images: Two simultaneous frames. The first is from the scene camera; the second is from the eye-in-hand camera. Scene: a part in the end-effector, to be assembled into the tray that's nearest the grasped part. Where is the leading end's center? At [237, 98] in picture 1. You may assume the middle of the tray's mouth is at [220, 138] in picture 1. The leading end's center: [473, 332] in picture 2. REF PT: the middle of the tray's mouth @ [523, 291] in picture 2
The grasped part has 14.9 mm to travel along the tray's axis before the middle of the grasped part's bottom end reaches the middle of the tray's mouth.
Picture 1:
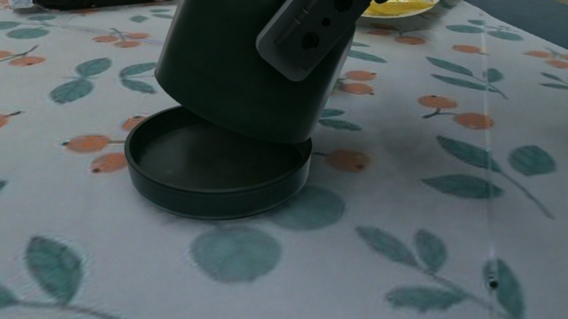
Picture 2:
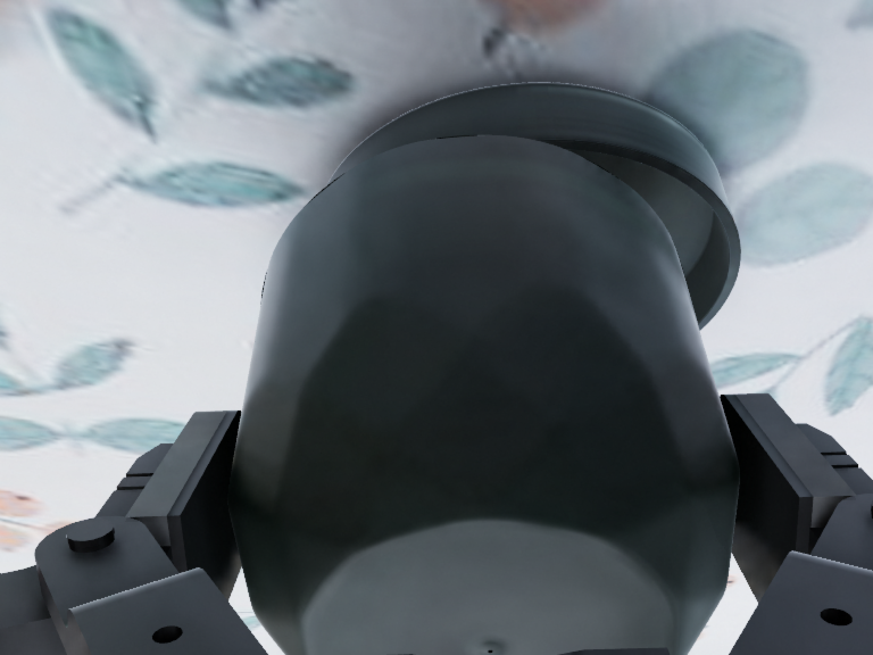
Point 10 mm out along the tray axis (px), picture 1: [220, 118]
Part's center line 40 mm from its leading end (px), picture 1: [270, 15]
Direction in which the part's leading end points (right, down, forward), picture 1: [-0.40, 0.82, 0.41]
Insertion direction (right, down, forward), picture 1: [-0.05, 0.85, 0.52]
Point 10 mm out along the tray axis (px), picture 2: [527, 334]
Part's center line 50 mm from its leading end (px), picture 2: [485, 540]
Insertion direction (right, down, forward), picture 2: [-0.03, -0.83, 0.55]
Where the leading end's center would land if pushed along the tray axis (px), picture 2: [469, 266]
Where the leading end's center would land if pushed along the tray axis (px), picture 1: [237, 126]
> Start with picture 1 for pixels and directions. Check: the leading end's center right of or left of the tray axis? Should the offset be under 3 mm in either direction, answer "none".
Right
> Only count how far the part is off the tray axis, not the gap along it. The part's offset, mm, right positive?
8.0 mm
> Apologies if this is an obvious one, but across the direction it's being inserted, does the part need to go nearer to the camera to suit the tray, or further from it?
nearer
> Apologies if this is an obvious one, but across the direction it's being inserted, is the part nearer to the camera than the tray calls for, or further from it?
further
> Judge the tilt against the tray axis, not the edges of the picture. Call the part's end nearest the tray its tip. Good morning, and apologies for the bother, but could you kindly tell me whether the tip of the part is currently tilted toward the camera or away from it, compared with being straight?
Toward
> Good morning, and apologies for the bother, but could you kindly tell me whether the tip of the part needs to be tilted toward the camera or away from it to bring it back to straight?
Away
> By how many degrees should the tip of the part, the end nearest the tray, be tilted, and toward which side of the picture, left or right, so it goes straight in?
20.9° to the right
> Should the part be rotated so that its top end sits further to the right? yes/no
no
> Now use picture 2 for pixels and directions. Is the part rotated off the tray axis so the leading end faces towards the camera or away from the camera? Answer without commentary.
Away
